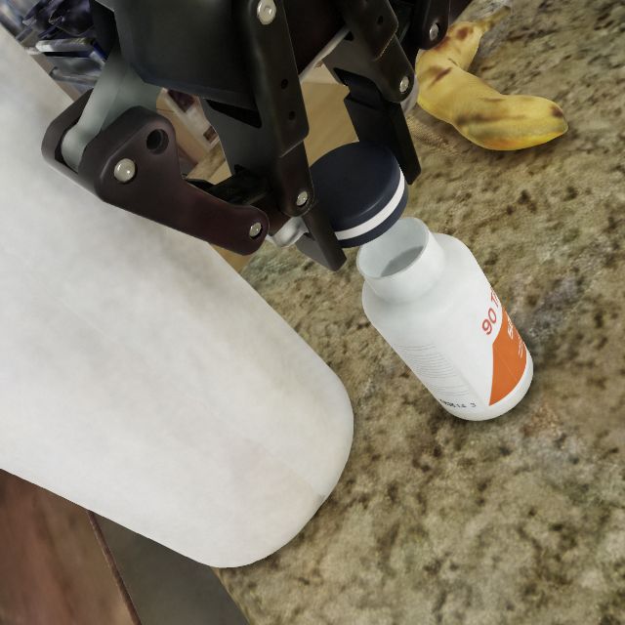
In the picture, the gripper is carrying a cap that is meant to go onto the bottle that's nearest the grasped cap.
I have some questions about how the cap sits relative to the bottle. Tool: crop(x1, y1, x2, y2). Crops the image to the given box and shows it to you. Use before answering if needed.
crop(250, 160, 450, 360)
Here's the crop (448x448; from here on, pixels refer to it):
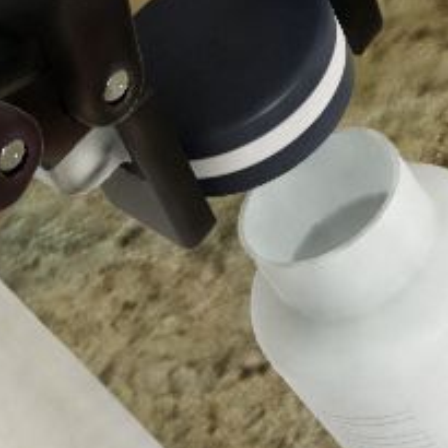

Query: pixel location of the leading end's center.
(241, 104)

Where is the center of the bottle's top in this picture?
(316, 195)

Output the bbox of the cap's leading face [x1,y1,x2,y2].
[133, 15, 356, 199]

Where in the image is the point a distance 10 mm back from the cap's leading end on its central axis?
(218, 63)

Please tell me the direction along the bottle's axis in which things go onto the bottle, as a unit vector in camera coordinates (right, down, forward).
[0.53, 0.56, 0.64]

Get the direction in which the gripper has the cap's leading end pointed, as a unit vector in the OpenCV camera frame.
[0.42, 0.53, 0.73]

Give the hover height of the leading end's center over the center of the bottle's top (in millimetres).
23

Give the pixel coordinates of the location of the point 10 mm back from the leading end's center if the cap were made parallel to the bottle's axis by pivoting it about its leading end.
(211, 62)

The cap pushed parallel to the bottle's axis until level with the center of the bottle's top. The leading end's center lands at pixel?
(304, 191)

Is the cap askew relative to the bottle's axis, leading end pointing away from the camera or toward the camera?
Away

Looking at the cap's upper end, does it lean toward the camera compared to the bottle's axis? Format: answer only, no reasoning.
Yes

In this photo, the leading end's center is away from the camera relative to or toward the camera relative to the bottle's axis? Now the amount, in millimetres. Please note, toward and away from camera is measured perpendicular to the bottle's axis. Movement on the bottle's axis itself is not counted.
3 mm away
